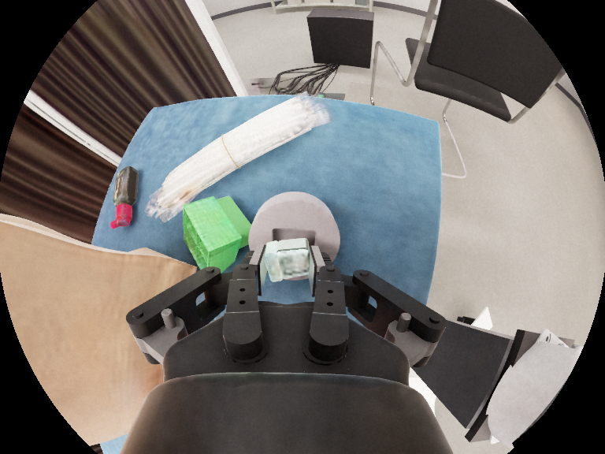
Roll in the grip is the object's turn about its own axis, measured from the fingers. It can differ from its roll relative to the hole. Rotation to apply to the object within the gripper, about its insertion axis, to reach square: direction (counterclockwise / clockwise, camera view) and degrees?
clockwise, 12°
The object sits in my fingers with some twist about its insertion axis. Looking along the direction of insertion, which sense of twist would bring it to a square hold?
Clockwise
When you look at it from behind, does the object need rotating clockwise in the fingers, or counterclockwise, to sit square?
clockwise
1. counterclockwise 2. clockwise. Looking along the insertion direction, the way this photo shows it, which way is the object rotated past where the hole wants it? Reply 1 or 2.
1
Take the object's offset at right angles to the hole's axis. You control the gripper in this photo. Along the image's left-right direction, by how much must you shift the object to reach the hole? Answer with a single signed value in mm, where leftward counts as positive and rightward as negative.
-4.4 mm
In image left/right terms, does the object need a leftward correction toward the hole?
No
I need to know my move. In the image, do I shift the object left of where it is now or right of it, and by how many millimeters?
Right of it, 4.4 mm
